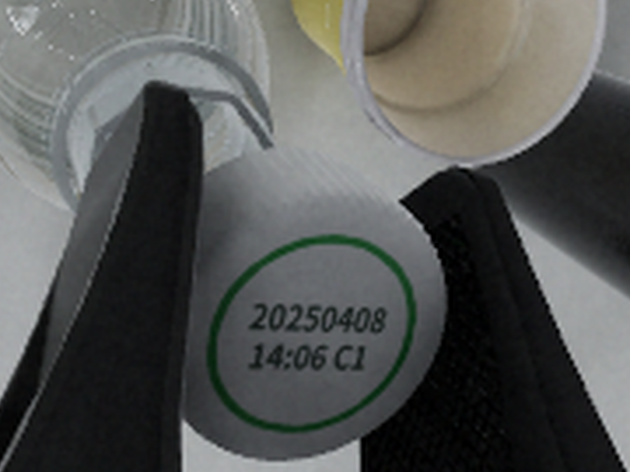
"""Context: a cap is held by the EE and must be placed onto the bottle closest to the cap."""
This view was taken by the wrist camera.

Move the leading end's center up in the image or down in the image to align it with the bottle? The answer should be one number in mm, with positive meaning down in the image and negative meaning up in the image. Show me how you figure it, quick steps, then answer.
Leading end at (274, 274), bottle at (185, 179)
Gap along the axis ≈ 17.8 mm
Pushed straight on, it lands at (235, 216)
Its miss has a component of 43.3 px down in the image
Scale that way ≈ 7.1 px/mm
Offset = 43.3 / 7.1 = 6.1 mm
So: -6.1
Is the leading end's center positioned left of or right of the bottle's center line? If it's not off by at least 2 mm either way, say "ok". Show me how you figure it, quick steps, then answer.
Leading end at (274, 274), bottle at (185, 179)
Gap along the axis ≈ 17.8 mm
Pushed straight on, it lands at (235, 216)
Its miss has a component of 48.7 px right
Scale that way ≈ 7.58 px/mm
Offset = 48.7 / 7.58 = 6.4 mm
So: right
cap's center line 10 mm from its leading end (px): (302, 316)
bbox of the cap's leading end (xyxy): [136, 145, 398, 393]
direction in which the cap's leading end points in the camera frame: [-0.34, -0.30, 0.89]
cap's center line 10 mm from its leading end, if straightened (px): (302, 316)
